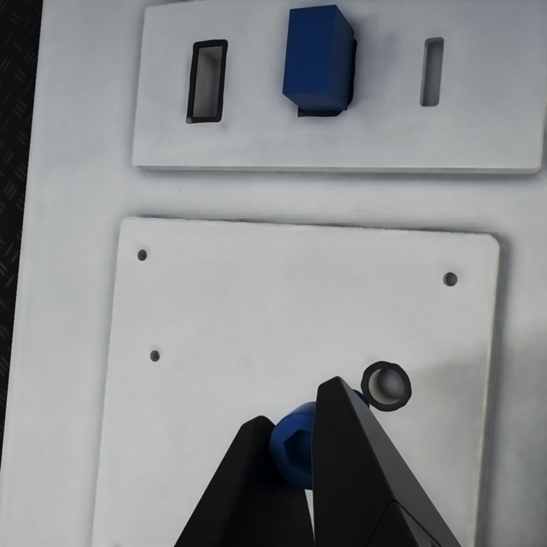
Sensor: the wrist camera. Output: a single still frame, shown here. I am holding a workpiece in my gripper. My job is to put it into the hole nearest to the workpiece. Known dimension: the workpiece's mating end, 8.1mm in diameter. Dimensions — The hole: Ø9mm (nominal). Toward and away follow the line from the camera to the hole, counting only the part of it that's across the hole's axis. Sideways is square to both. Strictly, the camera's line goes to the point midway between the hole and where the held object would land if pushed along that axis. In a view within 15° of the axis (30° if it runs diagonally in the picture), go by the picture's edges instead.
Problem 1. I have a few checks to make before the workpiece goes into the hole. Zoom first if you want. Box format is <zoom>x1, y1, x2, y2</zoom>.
<zoom>310, 340, 450, 480</zoom>
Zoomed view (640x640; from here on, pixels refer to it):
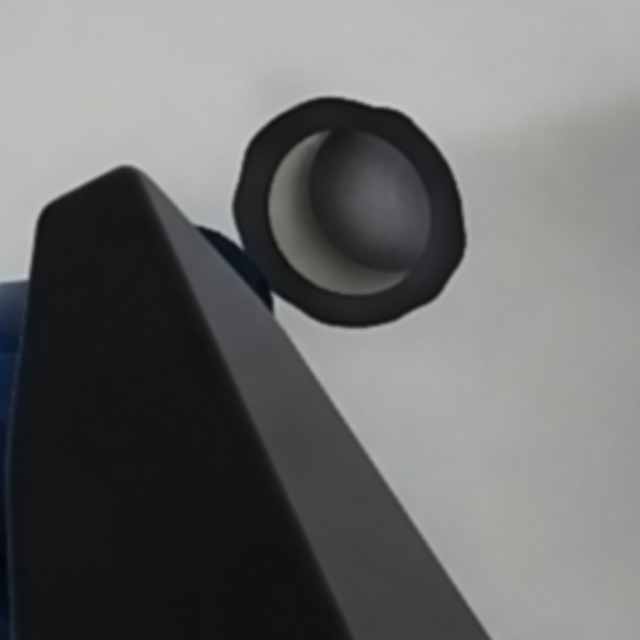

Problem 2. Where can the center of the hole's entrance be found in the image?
[346, 213]

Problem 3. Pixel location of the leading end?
[185, 310]

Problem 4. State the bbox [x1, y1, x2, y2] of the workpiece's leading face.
[96, 219, 276, 401]

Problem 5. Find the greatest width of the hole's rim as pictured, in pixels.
172 px

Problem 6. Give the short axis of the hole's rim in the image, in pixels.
159 px

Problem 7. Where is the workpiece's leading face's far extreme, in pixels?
[109, 350]

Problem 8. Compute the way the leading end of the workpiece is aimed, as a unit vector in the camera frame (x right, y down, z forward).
[0.37, -0.05, 0.93]

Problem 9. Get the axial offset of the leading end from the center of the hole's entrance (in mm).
31.7 mm

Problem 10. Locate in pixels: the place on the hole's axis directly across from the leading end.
[177, 302]

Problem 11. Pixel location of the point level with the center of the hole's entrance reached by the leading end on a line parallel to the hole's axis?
[353, 219]

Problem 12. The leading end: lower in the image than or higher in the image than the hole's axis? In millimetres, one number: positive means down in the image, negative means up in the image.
0.5
